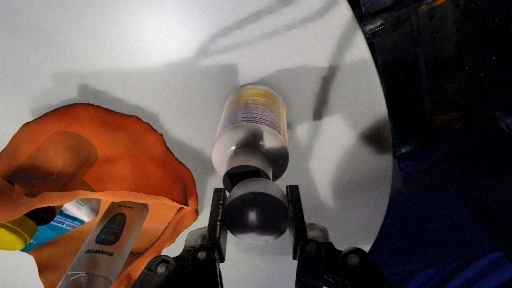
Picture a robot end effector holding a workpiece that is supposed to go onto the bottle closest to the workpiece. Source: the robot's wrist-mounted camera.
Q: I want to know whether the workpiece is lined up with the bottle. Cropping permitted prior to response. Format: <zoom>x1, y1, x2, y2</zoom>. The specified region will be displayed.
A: <zoom>190, 120, 300, 230</zoom>
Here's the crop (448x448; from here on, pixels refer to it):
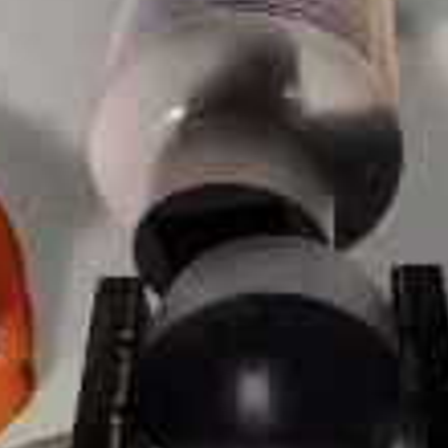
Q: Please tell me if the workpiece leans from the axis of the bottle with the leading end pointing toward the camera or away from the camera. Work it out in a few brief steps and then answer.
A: Leading end at (275, 332)
10 mm back along its center line: (273, 374)
If it were straight, that would be at (272, 384)
The difference has a component of 8.4 px toward the camera
At about 4.25 px/mm, that's 8.4 / 4.25 = 2.0 mm
Its back end leans asin(2.0 / 10) = 12° that way, so its leading end points away from the camera
Answer: Away
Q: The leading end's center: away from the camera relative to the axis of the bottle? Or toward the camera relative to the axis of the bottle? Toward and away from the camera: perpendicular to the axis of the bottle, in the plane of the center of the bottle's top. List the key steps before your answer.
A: Leading end at (275, 332), bottle at (231, 258)
Gap along the axis ≈ 7.9 mm
Pushed straight on, it lands at (278, 294)
Its miss has a component of 32.2 px away from the camera
Scale that way ≈ 4.3 px/mm
Offset = 32.2 / 4.3 = 7.5 mm
Answer: Away
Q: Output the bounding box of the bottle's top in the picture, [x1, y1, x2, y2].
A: [132, 183, 331, 324]
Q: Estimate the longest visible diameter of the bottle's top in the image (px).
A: 199 px
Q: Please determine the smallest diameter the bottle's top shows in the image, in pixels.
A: 140 px
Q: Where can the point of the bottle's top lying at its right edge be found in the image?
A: (332, 267)
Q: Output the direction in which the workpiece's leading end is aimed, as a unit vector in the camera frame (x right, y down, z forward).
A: [0.03, -0.43, 0.90]
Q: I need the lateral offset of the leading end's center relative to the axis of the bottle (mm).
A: 11.0 mm
